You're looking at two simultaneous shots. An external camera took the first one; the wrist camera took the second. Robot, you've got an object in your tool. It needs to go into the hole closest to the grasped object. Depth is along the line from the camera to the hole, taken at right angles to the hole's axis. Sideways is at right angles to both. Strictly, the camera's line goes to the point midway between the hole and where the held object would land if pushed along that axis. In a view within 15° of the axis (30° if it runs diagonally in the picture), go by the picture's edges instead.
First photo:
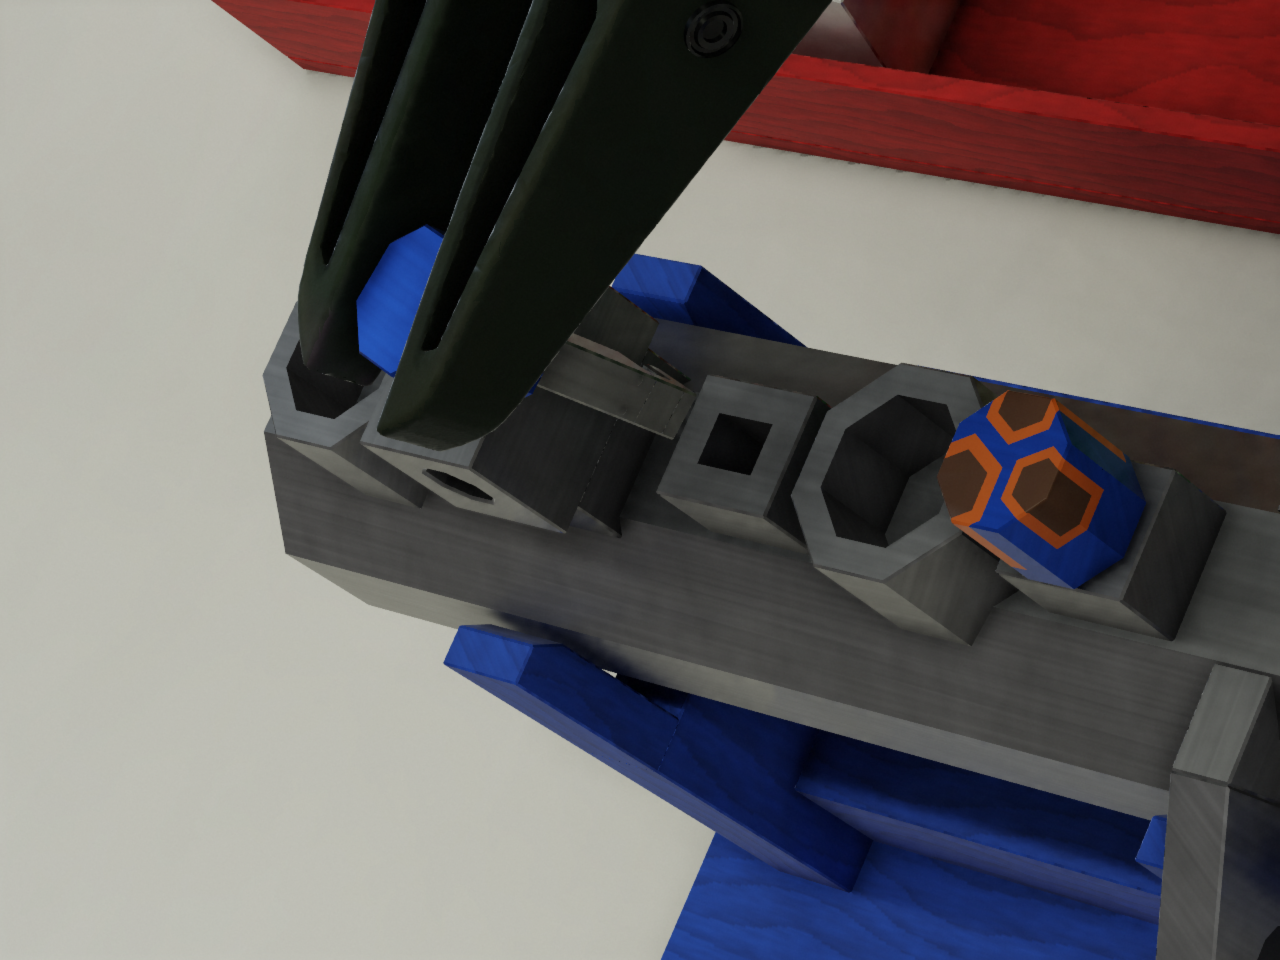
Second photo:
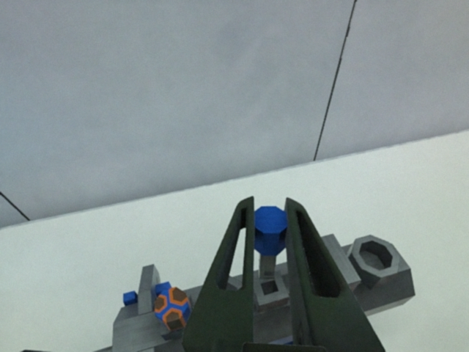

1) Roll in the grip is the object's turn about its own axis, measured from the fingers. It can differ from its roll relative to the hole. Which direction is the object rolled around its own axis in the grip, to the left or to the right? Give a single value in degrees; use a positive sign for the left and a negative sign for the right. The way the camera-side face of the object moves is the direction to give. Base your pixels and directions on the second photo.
-3
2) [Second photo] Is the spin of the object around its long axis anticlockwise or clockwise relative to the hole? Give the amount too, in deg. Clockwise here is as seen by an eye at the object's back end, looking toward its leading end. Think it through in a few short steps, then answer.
Across its leading end, its midline runs from (258, 274) to (274, 274)
Matched to the hole, that would run from (259, 276) to (273, 272)
So it's rolled about 16° clockwise
So: 16° clockwise
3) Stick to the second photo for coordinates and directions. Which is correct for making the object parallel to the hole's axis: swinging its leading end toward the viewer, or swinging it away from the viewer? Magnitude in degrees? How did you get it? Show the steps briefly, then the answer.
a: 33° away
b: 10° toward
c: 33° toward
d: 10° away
If it were straight, the object would be seen about 23° from end-on
It's seen about 33° from end-on
Its back end leans 33 - 23 = 10° away from the viewer, so its leading end points toward the viewer
So: d
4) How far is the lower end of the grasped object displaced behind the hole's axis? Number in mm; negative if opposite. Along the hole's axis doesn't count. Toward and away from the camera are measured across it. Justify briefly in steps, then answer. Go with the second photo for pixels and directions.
The second photo: leading end at (266, 274), hole at (269, 287)
The first photo: leading end at (666, 404), hole at (734, 444)
Let g be the gap along the axis, d the offset away from the second photo's camera, and s the offset to the right in the second photo
s ≈ -2.8 mm
In the second photo it looks 5.9 mm out along the axis: 0.36 g + 0.93 d + 0.02 s = 5.9
In the first photo it looks 9.1 mm out along the axis: 0.71 g + 0.14 d + 0.69 s = 9.1
Solving: g = 15.5 mm, d = 0.4 mm
So: 0.4
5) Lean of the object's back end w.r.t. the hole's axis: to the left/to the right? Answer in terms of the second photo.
Left
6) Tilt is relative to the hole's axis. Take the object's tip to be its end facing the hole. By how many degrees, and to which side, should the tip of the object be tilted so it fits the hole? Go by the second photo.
3° to the left
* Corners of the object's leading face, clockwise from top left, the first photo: (658, 367), (699, 395), (674, 441), (634, 413)
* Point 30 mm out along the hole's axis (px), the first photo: (583, 333)
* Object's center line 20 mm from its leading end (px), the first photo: (547, 356)
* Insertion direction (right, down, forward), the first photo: [0.59, 0.41, 0.70]
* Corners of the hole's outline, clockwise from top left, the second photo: (260, 283), (274, 279), (279, 291), (264, 295)
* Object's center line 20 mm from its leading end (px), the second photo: (267, 250)
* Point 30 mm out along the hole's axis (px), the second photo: (273, 263)
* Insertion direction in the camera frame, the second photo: [0.03, 0.68, 0.73]
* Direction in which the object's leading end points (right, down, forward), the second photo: [0.03, 0.80, 0.60]
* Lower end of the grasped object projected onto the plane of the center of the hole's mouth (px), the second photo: (264, 285)
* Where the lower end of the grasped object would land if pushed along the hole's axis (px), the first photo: (742, 459)
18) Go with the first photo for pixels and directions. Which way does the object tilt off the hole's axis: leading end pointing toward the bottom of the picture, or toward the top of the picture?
Up
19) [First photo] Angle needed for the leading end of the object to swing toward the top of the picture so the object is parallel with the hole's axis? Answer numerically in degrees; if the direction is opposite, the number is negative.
-10
